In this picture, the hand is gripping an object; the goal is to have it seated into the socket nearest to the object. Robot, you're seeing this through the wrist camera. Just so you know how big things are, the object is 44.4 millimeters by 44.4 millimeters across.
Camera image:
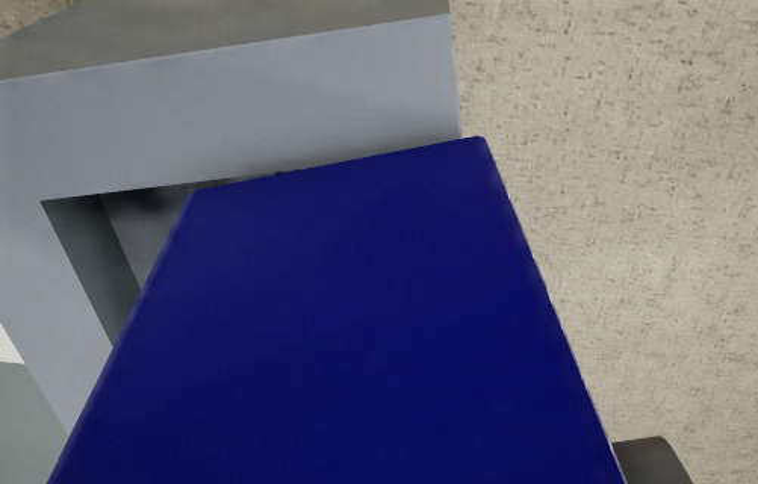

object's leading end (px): [365, 282]
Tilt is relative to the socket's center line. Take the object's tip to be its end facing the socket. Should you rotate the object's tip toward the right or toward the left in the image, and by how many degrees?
Toward the right, 5°
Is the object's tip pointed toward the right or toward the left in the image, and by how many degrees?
Toward the left, 5°
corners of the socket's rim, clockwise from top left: [37, 199], [336, 163], [386, 395], [145, 413]
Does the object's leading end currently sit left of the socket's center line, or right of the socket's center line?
right
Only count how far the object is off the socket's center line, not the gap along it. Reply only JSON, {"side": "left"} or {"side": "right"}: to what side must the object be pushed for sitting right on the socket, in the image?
{"side": "left"}
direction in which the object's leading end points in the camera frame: [-0.03, -0.54, 0.84]
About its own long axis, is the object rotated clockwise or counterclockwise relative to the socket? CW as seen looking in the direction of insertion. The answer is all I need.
counterclockwise
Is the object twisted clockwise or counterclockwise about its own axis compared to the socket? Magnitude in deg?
2° counterclockwise
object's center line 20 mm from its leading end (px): [366, 368]
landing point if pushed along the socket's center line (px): [367, 268]
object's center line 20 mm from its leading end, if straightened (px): [353, 368]
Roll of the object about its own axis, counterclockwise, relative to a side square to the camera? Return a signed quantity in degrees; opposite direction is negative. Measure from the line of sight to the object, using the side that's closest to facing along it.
12
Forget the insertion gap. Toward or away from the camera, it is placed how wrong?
Too much toward the camera
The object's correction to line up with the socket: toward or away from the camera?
Away
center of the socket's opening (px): [227, 306]
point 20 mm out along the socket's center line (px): [192, 388]
